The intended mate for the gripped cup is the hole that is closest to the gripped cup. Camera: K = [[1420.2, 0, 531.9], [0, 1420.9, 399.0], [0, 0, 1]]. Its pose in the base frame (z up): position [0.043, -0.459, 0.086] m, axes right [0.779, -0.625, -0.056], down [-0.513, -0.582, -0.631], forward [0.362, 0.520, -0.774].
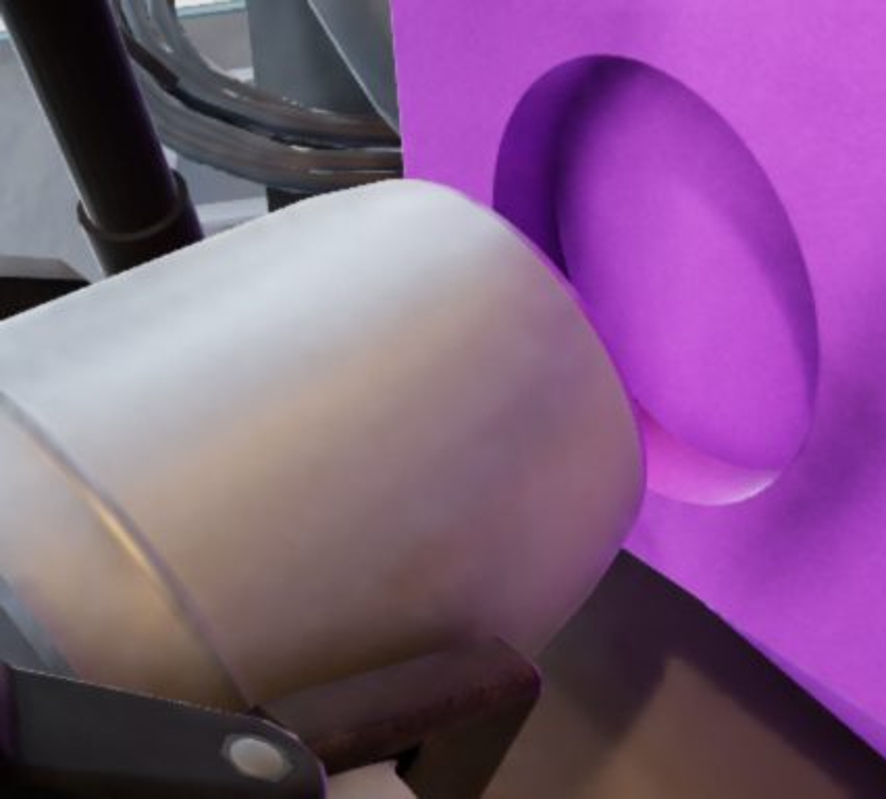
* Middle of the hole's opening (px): [637, 289]
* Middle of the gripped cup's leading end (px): [487, 372]
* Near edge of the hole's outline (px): [790, 221]
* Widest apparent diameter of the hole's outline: 473 px
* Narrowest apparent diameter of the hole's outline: 291 px
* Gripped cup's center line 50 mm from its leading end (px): [175, 590]
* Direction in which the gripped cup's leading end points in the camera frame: [0.69, -0.50, 0.52]
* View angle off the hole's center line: 52.3°
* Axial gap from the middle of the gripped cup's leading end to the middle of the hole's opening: 26.7 mm
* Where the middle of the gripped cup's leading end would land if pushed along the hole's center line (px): [636, 307]
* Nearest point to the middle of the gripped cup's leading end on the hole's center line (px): [487, 353]
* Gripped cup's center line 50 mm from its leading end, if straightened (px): [138, 524]

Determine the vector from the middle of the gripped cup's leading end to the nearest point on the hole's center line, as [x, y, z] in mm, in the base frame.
[0.7, 0.4, 2.9]

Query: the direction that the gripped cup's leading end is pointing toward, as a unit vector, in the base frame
[0.98, 0.13, -0.12]

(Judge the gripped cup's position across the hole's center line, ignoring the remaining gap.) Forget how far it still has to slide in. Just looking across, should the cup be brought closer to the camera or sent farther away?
closer

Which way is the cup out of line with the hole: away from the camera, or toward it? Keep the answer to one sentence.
It is out of line away from the camera.

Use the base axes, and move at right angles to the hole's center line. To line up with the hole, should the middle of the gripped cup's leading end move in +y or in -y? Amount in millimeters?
+y, 0.4 mm

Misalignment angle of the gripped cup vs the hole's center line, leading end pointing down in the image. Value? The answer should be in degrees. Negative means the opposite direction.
-9.8

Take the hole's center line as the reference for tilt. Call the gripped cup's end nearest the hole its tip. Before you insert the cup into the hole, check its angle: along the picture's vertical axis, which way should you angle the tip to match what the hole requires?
Down
